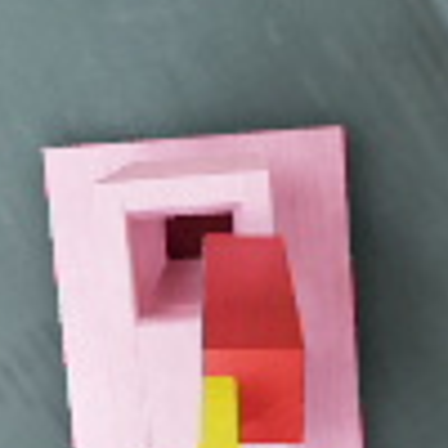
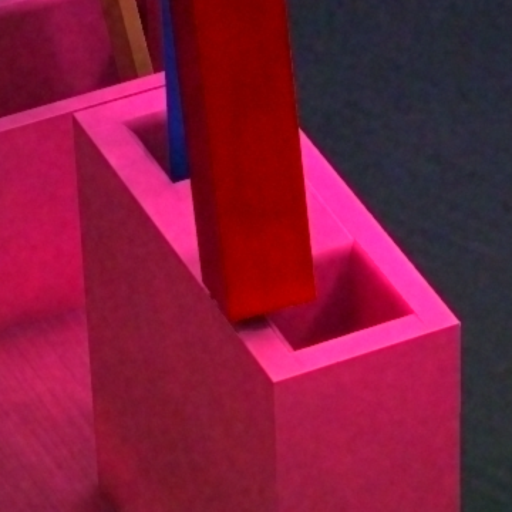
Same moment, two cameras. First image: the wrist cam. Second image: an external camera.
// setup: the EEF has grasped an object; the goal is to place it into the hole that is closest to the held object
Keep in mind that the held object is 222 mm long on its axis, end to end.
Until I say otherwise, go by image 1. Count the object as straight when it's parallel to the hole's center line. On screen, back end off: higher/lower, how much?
Lower, 9°

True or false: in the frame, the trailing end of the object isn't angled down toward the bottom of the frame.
False

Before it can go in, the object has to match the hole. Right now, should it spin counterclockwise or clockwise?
counterclockwise

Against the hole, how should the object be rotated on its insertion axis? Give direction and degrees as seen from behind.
Anticlockwise 5°

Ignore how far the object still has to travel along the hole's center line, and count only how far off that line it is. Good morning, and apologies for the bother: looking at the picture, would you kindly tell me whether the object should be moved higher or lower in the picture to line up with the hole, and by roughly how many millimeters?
Higher, by 1 mm

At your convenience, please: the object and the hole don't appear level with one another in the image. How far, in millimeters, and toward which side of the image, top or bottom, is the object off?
Toward the bottom, 1 mm

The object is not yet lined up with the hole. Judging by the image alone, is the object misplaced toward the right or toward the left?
Toward the right
